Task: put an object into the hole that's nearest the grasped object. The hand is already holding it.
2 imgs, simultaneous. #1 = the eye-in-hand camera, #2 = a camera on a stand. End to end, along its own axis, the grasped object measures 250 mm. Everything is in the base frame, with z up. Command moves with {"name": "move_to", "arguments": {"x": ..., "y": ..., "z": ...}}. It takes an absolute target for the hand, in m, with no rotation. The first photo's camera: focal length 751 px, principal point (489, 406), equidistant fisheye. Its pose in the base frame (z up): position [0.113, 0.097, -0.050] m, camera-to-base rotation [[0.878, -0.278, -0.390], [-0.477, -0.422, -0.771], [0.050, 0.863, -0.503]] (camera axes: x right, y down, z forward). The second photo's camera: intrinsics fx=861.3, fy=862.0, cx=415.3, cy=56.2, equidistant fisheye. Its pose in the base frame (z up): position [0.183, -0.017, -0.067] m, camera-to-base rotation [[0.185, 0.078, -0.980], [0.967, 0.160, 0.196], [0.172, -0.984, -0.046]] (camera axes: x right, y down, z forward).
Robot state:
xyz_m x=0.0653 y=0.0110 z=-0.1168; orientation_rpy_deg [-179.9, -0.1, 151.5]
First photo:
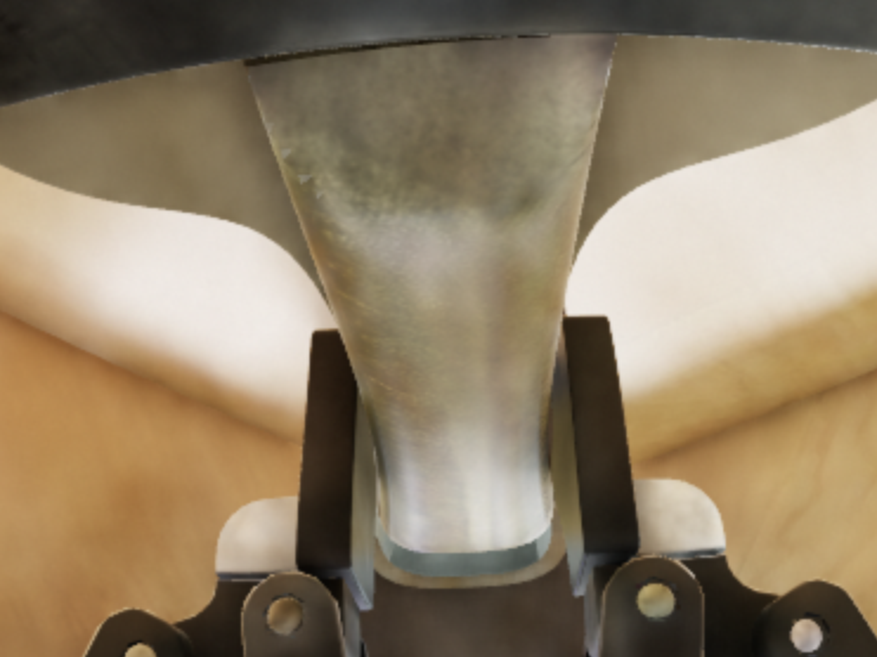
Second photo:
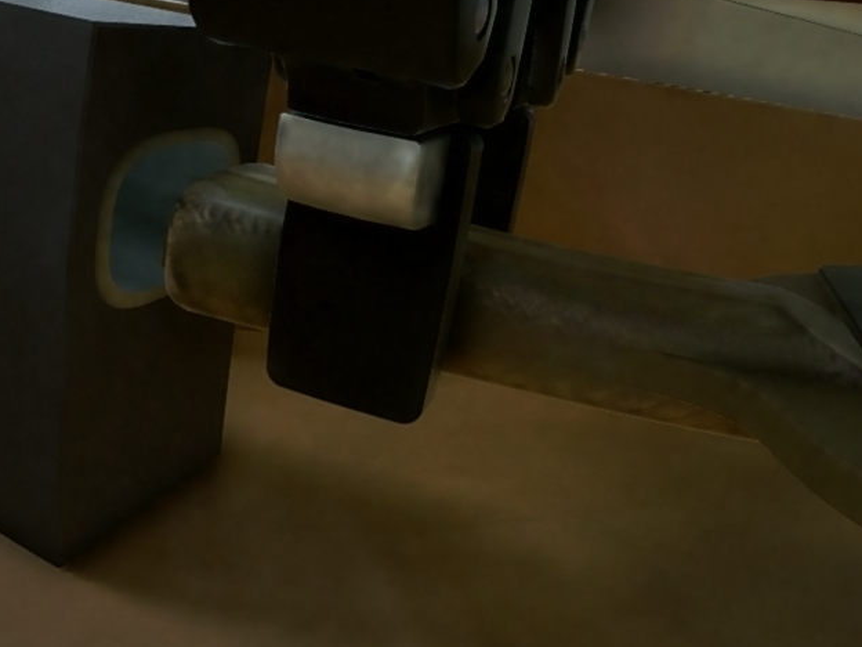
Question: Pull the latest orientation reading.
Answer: [-179.9, -0.1, 151.5]
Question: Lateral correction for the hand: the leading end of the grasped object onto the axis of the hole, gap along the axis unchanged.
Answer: {"name": "move_to", "arguments": {"x": 0.0651, "y": 0.0111, "z": -0.1166}}
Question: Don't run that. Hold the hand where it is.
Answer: {"name": "move_to", "arguments": {"x": 0.0653, "y": 0.0110, "z": -0.1168}}
